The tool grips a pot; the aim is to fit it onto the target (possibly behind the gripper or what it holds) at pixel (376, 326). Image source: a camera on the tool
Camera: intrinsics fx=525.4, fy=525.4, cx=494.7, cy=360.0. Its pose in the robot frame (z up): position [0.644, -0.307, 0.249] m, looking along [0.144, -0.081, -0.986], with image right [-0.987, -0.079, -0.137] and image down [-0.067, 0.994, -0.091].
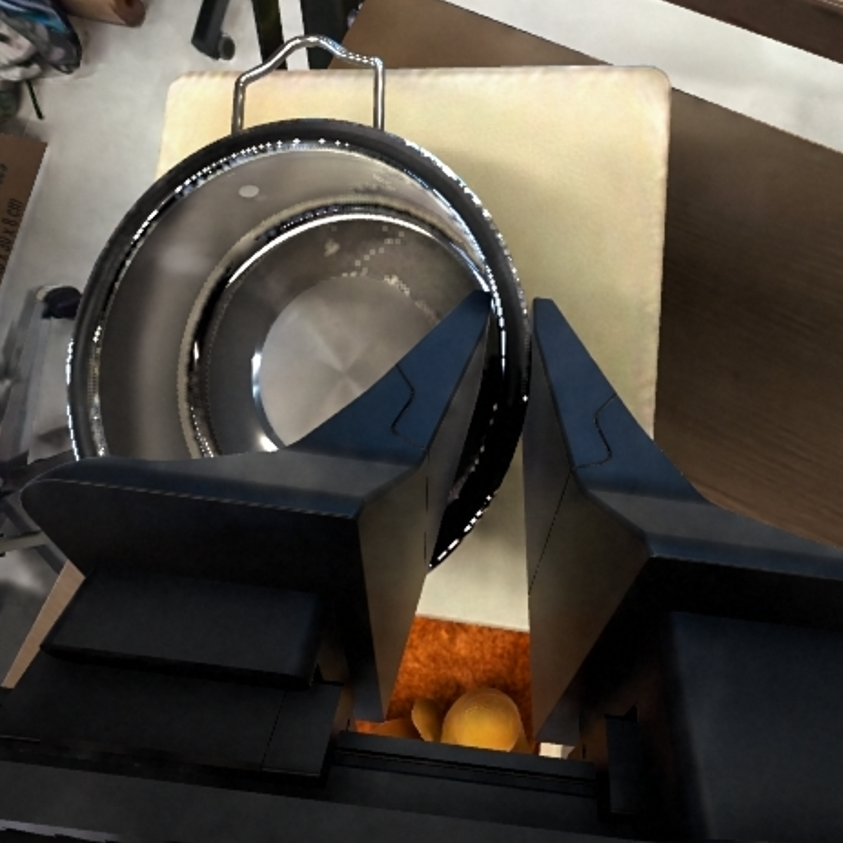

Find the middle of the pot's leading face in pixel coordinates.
(347, 371)
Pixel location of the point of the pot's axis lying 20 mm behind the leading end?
(304, 364)
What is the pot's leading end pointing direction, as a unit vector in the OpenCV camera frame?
[0.19, 0.10, 0.98]
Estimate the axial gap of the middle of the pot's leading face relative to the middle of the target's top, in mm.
10
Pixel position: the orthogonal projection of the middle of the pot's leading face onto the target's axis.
(362, 321)
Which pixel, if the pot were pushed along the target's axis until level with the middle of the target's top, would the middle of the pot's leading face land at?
(362, 374)
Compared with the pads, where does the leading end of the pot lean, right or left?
Right
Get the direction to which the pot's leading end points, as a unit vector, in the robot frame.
[-0.05, 0.00, -1.00]
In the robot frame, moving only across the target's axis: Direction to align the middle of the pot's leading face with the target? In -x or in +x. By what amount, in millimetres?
3 mm -x
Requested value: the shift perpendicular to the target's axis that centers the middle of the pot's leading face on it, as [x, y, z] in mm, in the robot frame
[-2.6, -13.1, 0.0]
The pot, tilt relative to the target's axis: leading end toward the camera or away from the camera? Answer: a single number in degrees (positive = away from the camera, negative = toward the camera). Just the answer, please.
-3.0
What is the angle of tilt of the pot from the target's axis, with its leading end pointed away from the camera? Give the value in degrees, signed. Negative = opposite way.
-3.0
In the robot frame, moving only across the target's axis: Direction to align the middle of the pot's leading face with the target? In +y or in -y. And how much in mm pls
13 mm -y
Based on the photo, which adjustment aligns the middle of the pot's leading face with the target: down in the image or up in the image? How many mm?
13 mm up
